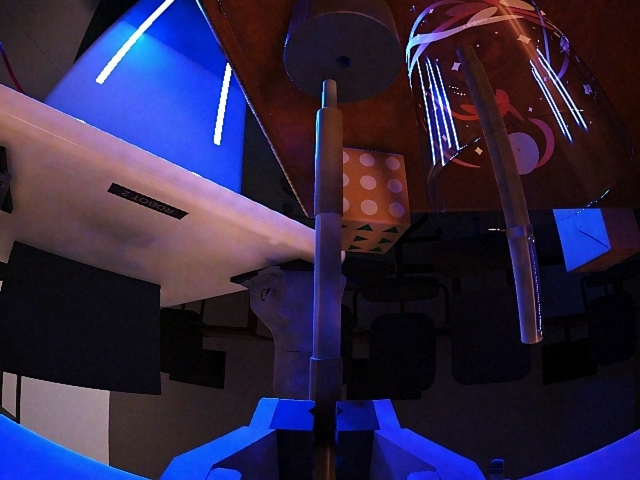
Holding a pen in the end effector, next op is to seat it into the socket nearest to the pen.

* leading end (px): (329, 82)
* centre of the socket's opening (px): (343, 62)
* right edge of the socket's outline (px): (351, 62)
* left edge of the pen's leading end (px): (323, 82)
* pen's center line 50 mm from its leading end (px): (328, 212)
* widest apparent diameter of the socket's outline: 16 px
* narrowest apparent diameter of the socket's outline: 12 px
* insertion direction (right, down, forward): [0.03, -0.93, 0.37]
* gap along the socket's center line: 19.2 mm
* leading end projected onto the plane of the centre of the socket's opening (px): (330, 53)
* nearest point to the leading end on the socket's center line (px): (343, 91)
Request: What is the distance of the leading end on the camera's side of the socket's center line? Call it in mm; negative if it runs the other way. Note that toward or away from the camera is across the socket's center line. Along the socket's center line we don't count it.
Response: 4.5
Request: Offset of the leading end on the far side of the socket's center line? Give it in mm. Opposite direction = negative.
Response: -4.5
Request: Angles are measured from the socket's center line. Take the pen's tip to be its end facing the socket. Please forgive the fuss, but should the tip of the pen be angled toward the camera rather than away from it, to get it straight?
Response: No
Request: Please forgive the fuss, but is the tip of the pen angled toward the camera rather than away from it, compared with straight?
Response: Yes
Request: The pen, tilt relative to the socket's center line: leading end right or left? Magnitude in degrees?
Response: left, 0.5 deg
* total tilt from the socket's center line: 9.3 deg
